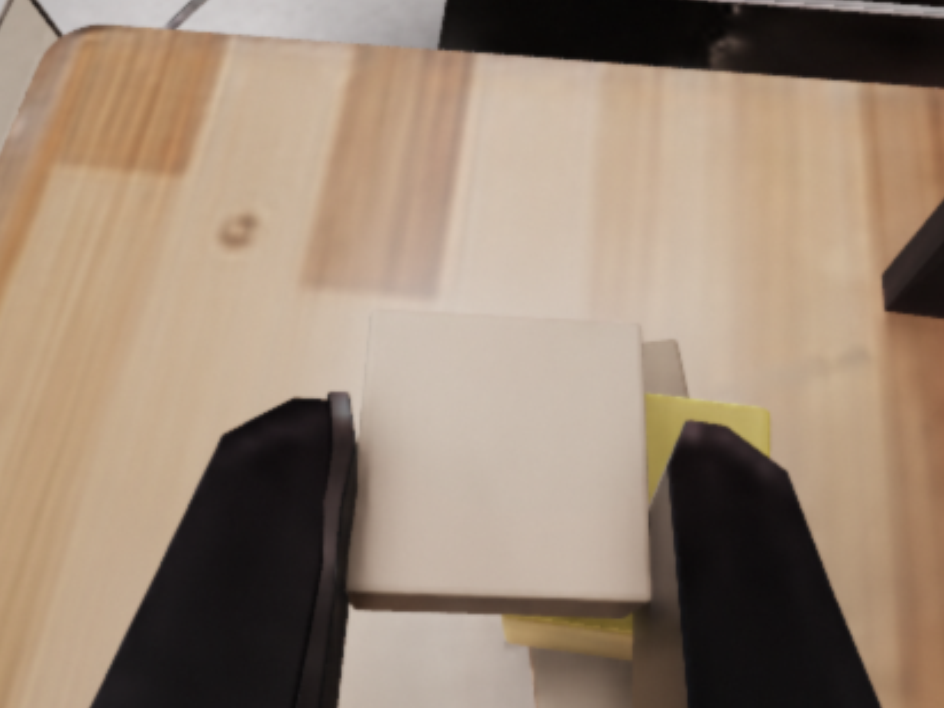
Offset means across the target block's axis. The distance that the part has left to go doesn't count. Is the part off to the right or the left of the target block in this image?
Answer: The left

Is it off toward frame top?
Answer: Yes

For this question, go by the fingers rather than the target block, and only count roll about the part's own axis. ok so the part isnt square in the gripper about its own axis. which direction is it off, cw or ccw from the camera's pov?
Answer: ccw

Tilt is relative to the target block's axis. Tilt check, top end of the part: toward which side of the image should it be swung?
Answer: Left

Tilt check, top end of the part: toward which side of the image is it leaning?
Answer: Right

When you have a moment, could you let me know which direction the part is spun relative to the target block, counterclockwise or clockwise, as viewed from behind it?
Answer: Counterclockwise
